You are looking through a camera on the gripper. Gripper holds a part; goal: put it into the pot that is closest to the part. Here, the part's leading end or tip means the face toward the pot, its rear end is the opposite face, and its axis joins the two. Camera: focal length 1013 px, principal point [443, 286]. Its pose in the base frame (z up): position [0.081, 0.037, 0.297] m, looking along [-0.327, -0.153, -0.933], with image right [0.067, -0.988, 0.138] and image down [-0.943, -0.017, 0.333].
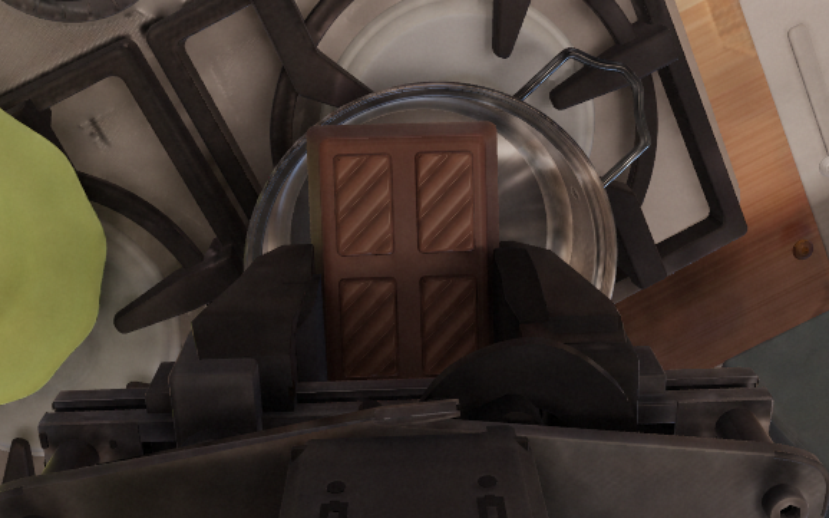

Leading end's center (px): [407, 315]
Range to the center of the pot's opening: 26.5 cm
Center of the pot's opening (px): [435, 272]
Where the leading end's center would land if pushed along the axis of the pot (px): [374, 203]
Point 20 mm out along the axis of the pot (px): [446, 298]
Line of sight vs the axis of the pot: 20°
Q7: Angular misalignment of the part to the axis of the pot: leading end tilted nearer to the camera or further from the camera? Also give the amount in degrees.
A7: Further, 14°
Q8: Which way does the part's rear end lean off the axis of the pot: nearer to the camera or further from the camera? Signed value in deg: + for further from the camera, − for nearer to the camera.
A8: -14
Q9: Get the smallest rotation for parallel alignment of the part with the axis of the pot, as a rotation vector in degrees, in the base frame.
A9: [6, -12, 0]
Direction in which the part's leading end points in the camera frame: [-0.04, -0.13, 0.99]
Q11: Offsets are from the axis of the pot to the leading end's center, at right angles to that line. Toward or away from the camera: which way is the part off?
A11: Toward the camera
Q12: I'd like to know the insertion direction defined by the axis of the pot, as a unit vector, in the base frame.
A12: [0.00, 0.00, -1.00]
